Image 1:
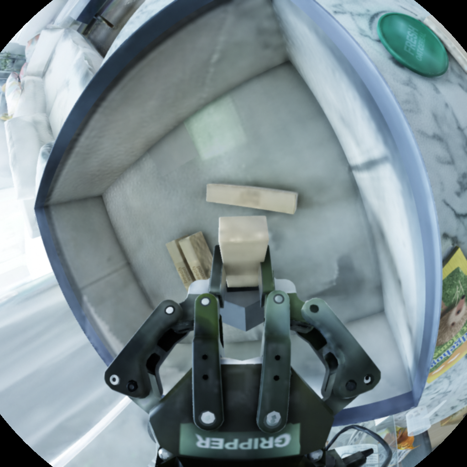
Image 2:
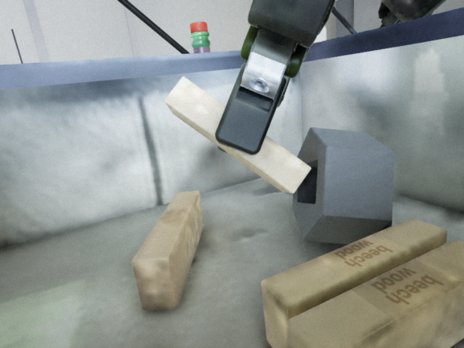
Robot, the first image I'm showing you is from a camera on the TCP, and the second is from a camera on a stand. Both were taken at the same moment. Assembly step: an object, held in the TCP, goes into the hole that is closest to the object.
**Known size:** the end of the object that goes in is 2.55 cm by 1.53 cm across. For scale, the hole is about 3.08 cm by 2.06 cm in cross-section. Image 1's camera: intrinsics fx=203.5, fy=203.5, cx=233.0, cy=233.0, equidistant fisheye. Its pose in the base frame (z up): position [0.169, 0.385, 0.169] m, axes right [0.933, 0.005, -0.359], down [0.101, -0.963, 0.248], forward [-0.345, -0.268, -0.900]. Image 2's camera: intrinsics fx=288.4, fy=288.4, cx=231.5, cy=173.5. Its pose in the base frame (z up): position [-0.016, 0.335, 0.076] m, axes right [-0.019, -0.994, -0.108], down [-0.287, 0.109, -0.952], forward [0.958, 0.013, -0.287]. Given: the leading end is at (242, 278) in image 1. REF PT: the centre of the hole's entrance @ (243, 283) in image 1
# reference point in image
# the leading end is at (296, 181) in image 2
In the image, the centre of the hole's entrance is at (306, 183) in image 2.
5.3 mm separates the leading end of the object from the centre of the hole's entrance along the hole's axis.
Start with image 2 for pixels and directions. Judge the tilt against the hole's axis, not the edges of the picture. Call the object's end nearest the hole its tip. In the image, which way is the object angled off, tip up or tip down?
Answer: Tip down
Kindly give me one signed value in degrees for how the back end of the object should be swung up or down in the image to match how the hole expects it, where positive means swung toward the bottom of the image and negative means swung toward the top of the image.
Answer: +31°
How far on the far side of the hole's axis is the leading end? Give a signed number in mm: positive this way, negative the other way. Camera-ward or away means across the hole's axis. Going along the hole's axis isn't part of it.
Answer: -0.3
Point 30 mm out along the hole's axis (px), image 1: (241, 253)
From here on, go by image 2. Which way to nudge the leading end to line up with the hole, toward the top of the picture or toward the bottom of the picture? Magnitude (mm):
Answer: Down, 0.4 mm
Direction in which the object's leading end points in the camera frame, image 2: [0.81, 0.59, 0.00]
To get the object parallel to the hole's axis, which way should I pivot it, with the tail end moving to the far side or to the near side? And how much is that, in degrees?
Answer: Near side, 2°
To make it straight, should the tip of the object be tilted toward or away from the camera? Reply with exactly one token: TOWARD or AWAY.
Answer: AWAY
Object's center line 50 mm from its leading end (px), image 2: (216, 123)
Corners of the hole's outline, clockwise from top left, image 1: (225, 276), (259, 274), (262, 289), (224, 292)
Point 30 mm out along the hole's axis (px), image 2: (247, 178)
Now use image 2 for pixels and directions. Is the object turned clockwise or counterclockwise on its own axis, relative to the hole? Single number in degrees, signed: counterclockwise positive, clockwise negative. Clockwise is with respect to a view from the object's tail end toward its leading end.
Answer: -2
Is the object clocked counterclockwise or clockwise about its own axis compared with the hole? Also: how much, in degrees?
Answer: Clockwise, 2°
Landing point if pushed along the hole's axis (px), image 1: (242, 283)
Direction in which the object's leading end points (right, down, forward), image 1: [0.06, 0.53, 0.85]
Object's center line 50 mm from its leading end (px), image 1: (241, 251)
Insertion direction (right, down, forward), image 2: [1.00, 0.08, 0.04]
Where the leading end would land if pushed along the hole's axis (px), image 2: (306, 182)
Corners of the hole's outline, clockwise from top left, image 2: (299, 166), (318, 159), (315, 204), (296, 202)
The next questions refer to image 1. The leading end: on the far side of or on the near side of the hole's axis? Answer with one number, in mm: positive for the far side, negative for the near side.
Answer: -0.4
